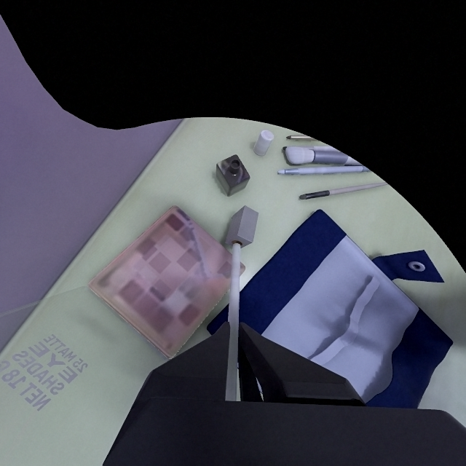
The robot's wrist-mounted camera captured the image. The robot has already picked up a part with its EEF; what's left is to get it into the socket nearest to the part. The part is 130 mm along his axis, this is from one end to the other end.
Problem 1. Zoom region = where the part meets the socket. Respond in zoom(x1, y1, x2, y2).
zoom(200, 190, 300, 290)
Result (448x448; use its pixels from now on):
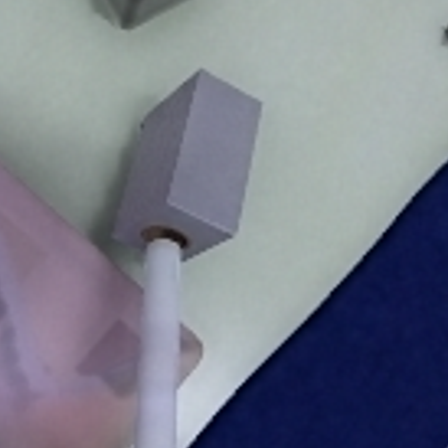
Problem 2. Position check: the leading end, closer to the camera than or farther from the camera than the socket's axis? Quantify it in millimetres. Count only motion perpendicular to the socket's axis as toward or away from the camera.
closer, 4 mm
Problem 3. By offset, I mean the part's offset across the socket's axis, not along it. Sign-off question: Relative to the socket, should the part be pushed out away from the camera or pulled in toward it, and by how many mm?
Out away from the camera, 4 mm
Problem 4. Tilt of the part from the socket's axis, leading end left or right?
left
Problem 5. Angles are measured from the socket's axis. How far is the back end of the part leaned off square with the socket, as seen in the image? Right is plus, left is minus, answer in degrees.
9°
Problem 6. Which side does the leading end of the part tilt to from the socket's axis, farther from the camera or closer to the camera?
farther
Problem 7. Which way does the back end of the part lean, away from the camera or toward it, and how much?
Toward the camera, 13 degrees.
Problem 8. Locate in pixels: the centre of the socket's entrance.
(166, 238)
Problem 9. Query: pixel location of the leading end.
(163, 245)
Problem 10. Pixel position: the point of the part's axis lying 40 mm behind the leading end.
(155, 426)
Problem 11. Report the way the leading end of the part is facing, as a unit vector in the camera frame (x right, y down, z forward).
[0.05, -0.75, 0.66]
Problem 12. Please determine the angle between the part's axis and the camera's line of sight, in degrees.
53 degrees
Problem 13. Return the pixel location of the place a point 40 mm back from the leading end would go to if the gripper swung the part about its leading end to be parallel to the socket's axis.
(117, 436)
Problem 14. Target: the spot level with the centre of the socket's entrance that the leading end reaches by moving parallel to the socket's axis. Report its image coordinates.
(167, 231)
